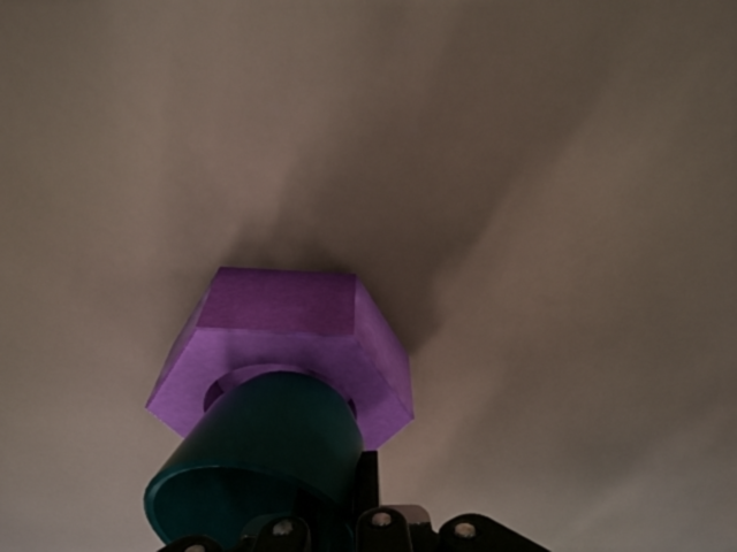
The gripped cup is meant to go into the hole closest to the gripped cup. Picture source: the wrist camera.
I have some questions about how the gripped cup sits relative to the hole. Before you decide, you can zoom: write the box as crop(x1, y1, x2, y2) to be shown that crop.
crop(150, 252, 450, 552)
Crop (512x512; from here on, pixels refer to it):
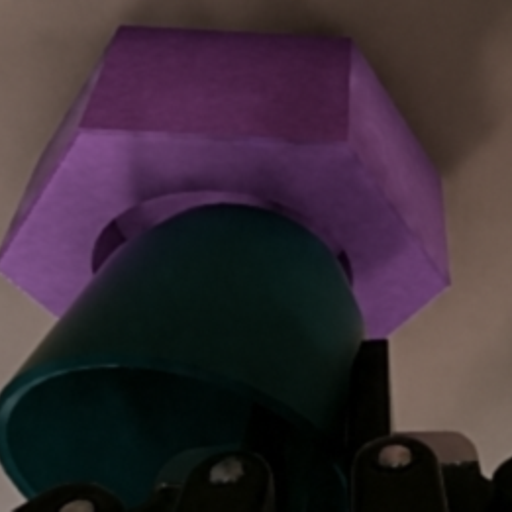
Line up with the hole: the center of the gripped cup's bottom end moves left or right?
left
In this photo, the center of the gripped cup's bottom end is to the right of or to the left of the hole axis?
right
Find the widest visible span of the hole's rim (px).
262 px
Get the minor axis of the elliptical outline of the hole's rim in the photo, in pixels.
157 px
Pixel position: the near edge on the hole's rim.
(235, 192)
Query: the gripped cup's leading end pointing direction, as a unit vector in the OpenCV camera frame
[0.14, -0.52, 0.84]
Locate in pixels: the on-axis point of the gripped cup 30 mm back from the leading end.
(202, 406)
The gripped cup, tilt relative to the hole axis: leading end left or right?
right
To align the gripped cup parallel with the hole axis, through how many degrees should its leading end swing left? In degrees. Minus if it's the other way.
+9
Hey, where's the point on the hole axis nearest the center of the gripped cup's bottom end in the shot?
(219, 300)
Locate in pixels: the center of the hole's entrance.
(223, 278)
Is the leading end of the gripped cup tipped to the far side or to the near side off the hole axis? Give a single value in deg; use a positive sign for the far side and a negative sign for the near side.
+5
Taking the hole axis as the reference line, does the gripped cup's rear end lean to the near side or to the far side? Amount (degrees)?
near side, 5 deg
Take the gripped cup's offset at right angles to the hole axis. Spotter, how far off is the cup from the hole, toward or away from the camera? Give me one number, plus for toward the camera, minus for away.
+8.5 mm
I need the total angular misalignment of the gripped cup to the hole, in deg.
11 deg
